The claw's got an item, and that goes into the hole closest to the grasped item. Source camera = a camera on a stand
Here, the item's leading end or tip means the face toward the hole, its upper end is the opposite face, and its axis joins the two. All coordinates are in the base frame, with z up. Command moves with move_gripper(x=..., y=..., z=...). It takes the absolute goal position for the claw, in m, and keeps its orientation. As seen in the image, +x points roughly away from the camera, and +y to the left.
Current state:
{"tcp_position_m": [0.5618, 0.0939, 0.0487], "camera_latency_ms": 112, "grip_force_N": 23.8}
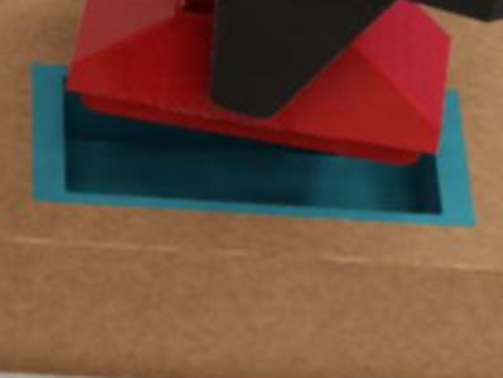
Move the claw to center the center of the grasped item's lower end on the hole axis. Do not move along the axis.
move_gripper(x=0.5619, y=0.0936, z=0.0487)
